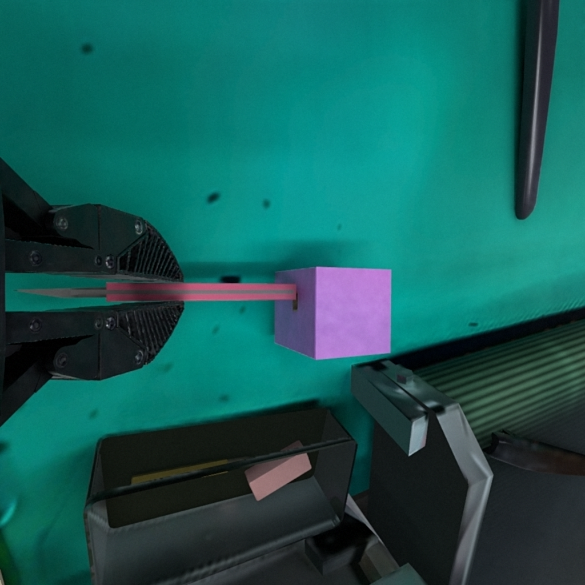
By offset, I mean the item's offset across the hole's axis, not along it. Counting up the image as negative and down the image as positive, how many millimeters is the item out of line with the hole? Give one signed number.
-6.4 mm
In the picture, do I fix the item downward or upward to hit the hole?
Fix it downward in the picture.
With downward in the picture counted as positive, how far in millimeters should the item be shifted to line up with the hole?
+6.4 mm
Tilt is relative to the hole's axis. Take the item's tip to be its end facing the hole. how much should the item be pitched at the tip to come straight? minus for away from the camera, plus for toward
-3.1°
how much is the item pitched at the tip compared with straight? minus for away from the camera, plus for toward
+3.1°
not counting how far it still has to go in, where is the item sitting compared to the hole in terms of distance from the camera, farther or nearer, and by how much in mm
nearer, 2.4 mm
